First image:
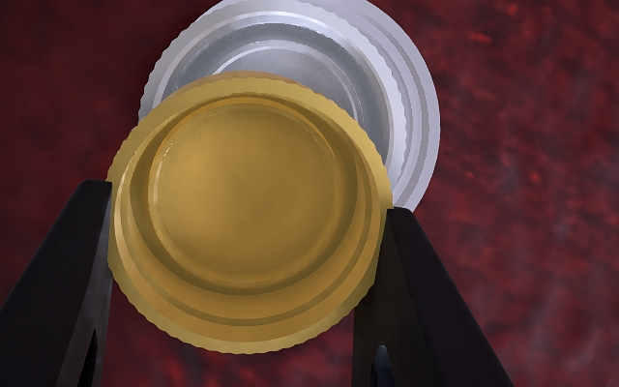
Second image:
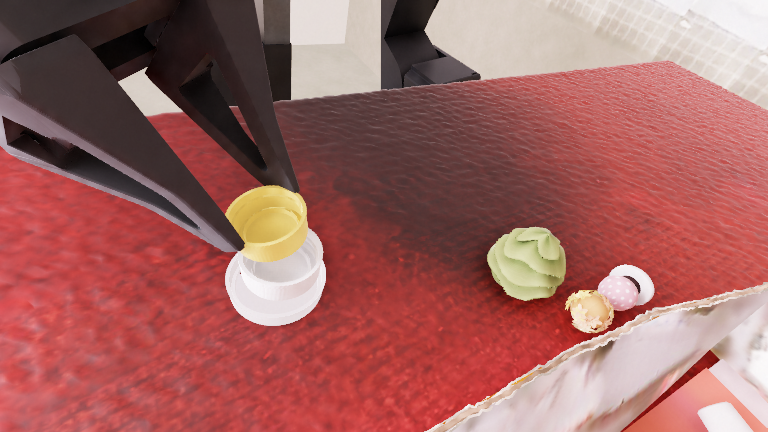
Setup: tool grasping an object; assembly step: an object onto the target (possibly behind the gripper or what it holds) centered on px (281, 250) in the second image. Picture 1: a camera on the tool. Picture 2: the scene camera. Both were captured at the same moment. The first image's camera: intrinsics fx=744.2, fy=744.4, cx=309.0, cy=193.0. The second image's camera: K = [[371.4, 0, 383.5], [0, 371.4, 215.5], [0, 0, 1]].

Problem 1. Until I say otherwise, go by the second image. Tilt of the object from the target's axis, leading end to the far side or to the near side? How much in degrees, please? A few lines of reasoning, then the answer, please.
Leading end at (272, 233)
10 mm back along its center line: (267, 218)
If it were straight, that would be at (272, 217)
The difference has a component of 0.5 px to the near side
At about 1.82 px/mm, that's 0.5 / 1.82 = 0.3 mm
Its rear end leans asin(0.3 / 10) = 2° that way, so its leading end points to the far side
=> Far side, 2°
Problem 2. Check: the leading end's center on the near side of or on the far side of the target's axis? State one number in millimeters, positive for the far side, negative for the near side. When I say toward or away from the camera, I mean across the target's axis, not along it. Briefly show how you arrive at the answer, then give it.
Leading end at (272, 233), target at (281, 250)
Gap along the axis ≈ 4.2 mm
Pushed straight on, it lands at (273, 240)
Its miss has a component of 11.0 px to the far side
Scale that way ≈ 1.83 px/mm
Offset = 11.0 / 1.83 = 6.0 mm
=> 6.0
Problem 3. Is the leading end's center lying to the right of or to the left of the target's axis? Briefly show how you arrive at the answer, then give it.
Leading end at (272, 233), target at (281, 250)
Gap along the axis ≈ 4.2 mm
Pushed straight on, it lands at (273, 240)
Its miss has a component of 8.3 px left
Scale that way ≈ 2.44 px/mm
Offset = 8.3 / 2.44 = 3.4 mm
=> Left
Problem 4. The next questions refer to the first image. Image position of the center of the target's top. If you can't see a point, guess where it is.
(271, 136)
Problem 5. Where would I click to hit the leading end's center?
(245, 188)
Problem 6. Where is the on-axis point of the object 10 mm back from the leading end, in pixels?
(249, 214)
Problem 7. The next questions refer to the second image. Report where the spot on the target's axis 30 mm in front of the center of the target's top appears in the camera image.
(281, 200)
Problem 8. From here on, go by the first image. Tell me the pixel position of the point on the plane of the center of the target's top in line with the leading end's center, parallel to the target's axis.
(248, 183)
